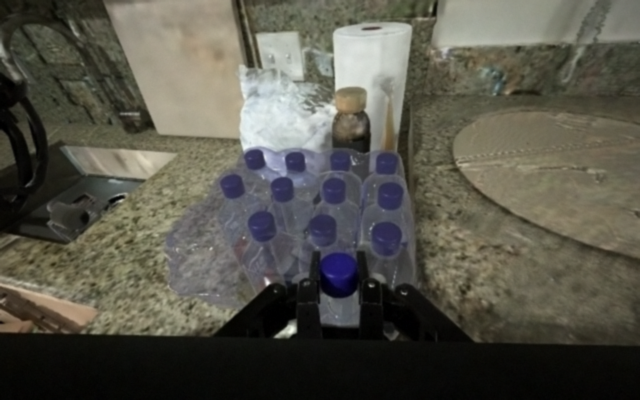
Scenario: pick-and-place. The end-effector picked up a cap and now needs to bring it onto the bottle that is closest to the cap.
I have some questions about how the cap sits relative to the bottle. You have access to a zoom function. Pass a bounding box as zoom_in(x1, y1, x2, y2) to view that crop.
zoom_in(280, 240, 380, 340)
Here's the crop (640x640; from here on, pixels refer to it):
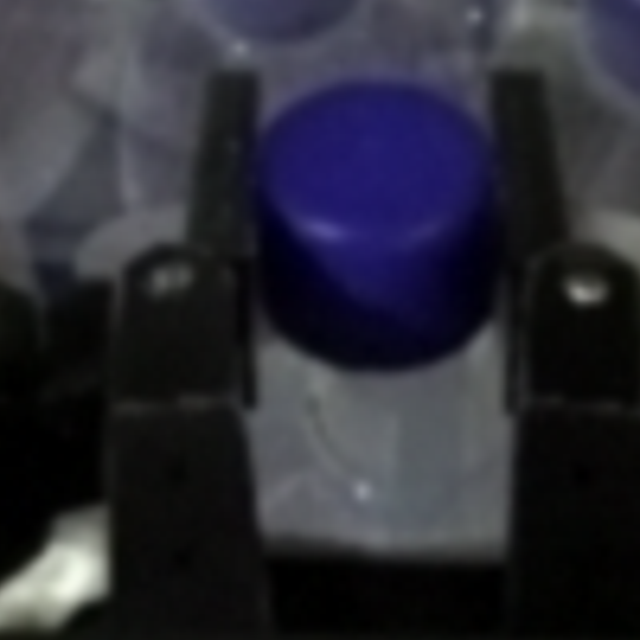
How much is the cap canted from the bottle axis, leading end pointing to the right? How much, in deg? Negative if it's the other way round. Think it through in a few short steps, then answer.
Leading end at (378, 280)
20 mm back along its center line: (370, 148)
If it were straight, that would be at (373, 183)
The difference has a component of 1.4 px to the left
At about 8.84 px/mm, that's 1.4 / 8.84 = 0.2 mm
Its back end leans asin(0.2 / 20) = 1° that way, so its leading end points to the right
Answer: +1
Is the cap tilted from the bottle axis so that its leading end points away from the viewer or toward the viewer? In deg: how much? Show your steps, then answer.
Leading end at (378, 280)
20 mm back along its center line: (370, 148)
If it were straight, that would be at (373, 183)
The difference has a component of 37.8 px away from the viewer
At about 7.48 px/mm, that's 37.8 / 7.48 = 5.1 mm
Its back end leans asin(5.1 / 20) = 15° that way, so its leading end points toward the viewer
Answer: Toward, 15°
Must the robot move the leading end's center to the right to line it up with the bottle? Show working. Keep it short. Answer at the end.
Leading end at (378, 280), bottle at (403, 329)
Gap along the axis ≈ 8.1 mm
Pushed straight on, it lands at (380, 316)
Its miss has a component of 22.3 px to the left
Scale that way ≈ 8.18 px/mm
Offset = 22.3 / 8.18 = 2.7 mm
Answer: Yes
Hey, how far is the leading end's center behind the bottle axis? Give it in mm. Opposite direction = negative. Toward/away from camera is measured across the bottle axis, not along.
+1.8
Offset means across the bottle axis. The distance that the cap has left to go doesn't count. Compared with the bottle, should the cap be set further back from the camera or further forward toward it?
Further forward
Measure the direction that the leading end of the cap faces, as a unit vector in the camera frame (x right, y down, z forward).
[0.08, 0.90, 0.44]
